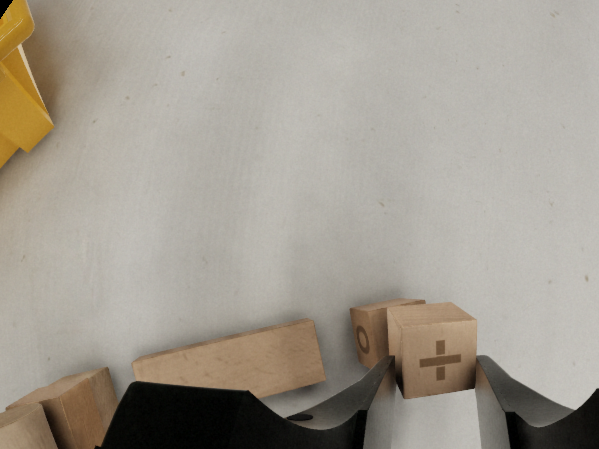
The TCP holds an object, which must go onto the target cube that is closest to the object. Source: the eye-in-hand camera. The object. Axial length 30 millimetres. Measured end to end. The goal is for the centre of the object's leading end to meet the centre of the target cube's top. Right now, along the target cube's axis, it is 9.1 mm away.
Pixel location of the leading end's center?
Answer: x=420, y=335

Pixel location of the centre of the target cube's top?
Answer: x=402, y=336

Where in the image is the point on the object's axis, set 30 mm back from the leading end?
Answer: x=440, y=360

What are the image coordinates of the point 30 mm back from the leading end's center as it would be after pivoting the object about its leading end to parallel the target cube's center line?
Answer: x=457, y=344

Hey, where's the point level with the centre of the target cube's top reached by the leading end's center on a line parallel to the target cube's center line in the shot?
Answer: x=411, y=333

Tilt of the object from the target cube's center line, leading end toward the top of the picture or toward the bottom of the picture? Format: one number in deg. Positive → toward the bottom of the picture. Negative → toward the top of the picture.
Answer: -14

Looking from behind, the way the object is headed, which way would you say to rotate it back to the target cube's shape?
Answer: Counterclockwise.

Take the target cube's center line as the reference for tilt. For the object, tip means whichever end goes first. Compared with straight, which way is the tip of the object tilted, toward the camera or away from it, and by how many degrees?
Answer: Away from the camera, 10°

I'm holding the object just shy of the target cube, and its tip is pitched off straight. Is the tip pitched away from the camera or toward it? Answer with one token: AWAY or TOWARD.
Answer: AWAY

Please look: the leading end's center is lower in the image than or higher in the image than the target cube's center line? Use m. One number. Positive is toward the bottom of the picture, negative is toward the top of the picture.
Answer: -0.0024

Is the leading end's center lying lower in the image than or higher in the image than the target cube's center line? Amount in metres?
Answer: higher, 0.0024 m

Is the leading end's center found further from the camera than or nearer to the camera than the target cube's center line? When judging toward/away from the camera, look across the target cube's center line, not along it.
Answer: further
